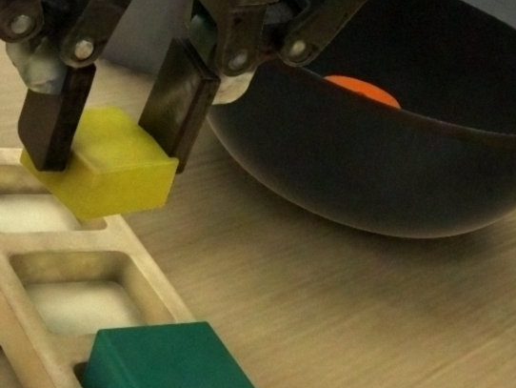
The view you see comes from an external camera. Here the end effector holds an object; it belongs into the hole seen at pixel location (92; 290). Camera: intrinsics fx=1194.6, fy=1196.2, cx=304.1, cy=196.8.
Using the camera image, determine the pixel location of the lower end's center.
[91, 185]
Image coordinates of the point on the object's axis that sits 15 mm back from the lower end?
[105, 141]
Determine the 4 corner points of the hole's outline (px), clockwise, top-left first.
[4, 254], [126, 250], [180, 326], [52, 336]
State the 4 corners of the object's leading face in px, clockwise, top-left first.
[17, 162], [102, 151], [165, 207], [79, 222]
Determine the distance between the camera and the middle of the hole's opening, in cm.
35.6 cm
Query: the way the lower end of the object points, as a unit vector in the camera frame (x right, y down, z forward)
[-0.34, 0.83, 0.45]
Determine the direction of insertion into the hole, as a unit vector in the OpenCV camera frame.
[-0.31, 0.84, 0.44]
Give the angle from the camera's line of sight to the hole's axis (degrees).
57°
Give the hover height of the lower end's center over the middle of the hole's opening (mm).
23.6 mm
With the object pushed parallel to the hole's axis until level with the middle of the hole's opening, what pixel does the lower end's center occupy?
[73, 250]
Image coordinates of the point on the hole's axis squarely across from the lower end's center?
[111, 223]
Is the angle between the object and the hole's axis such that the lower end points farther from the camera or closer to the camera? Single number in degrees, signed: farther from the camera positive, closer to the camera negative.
+1
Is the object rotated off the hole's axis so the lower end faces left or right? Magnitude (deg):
Left, 1°
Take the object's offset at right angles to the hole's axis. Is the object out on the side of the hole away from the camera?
Yes
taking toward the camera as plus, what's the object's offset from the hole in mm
-18.6 mm
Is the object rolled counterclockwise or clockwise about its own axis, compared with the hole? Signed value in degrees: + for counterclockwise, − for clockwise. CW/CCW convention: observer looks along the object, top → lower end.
+14
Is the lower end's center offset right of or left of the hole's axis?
Left
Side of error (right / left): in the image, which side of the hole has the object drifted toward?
Left
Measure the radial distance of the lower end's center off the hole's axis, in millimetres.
20.4 mm
